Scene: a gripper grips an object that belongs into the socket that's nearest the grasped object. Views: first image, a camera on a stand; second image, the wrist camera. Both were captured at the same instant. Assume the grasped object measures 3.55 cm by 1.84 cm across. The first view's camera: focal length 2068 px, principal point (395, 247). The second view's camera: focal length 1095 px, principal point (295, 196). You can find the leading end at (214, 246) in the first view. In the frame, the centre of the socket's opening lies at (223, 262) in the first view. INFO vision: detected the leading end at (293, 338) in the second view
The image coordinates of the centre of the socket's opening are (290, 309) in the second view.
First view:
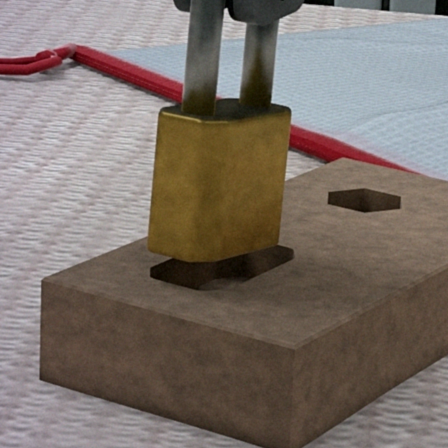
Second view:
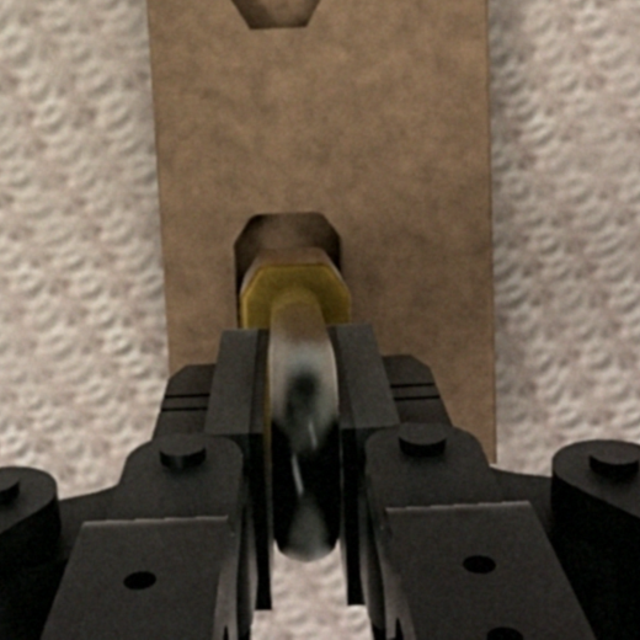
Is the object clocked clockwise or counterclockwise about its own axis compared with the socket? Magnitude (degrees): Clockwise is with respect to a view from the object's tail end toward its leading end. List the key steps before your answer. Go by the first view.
Across its leading end, its midline runs from (180, 237) to (247, 254)
Matched to the socket, that would run from (180, 237) to (248, 254)
So it's rolled about 1° clockwise
=> clockwise, 1°
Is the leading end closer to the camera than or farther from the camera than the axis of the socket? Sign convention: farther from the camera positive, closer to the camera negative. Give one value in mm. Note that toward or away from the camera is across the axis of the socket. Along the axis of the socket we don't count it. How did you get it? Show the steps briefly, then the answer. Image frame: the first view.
The first view: leading end at (214, 246), socket at (223, 262)
The second view: leading end at (293, 338), socket at (290, 309)
Let g be the gap along the axis, d the offset away from the first view's camera, and s the offset to the right in the first view
s ≈ -2.3 mm
In the first view it looks 3.6 mm out along the axis: 0.95 g + 0.32 d = 3.6
In the second view it looks 5.7 mm out along the axis: 0.24 g - 0.85 d - 0.48 s = 5.7
Solving: g = 5.1 mm, d = -4.0 mm
=> -4.0
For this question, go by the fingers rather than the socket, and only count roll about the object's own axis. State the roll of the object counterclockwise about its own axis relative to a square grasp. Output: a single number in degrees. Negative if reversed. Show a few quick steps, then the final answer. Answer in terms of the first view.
Across its leading end, its midline runs from (180, 237) to (247, 254)
Square in the fingers, that would run from (180, 237) to (248, 254)
So it's rolled about 1° clockwise
=> -1
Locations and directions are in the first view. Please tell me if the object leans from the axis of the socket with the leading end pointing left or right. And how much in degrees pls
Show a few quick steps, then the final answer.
Leading end at (214, 246)
30 mm back along its center line: (226, 115)
If it were straight, that would be at (219, 117)
The difference has a component of 6.3 px right
At about 4.54 px/mm, that's 6.3 / 4.54 = 1.4 mm
Its tail end leans asin(1.4 / 30) = 3° that way, so its leading end points left
=> left, 3°
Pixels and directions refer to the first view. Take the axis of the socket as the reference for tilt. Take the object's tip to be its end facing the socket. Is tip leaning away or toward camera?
toward
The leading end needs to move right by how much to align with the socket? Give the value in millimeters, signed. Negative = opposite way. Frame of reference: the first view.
2.3
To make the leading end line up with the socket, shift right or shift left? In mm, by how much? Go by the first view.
right, 2.3 mm
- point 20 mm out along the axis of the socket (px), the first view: (227, 178)
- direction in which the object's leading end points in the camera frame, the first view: [-0.11, 0.97, 0.23]
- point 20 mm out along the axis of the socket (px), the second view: (293, 335)
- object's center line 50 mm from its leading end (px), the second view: (299, 395)
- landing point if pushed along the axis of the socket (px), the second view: (292, 331)
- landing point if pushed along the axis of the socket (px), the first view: (213, 268)
